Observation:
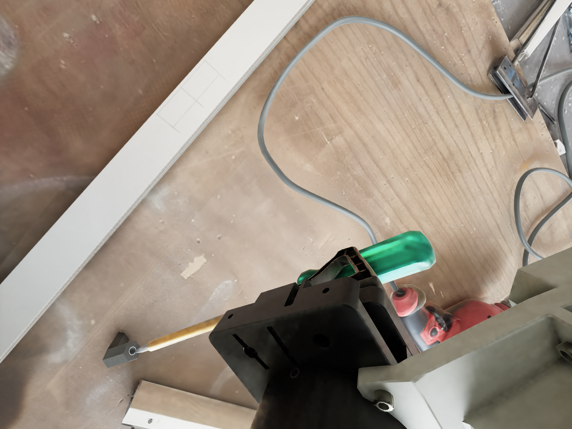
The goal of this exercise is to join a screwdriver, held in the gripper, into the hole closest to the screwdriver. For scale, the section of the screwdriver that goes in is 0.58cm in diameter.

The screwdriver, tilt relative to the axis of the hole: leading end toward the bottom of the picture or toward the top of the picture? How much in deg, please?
down, 1.4 deg
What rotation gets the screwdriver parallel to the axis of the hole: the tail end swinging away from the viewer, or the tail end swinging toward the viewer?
away
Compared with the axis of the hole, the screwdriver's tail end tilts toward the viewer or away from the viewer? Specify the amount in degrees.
toward, 4.7 deg
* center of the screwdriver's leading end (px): [134, 352]
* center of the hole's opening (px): [132, 350]
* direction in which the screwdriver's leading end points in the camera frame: [-0.84, 0.42, 0.34]
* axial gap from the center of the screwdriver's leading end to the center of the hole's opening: 2.3 mm
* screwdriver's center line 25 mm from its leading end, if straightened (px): [152, 346]
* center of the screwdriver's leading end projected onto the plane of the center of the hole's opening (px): [133, 352]
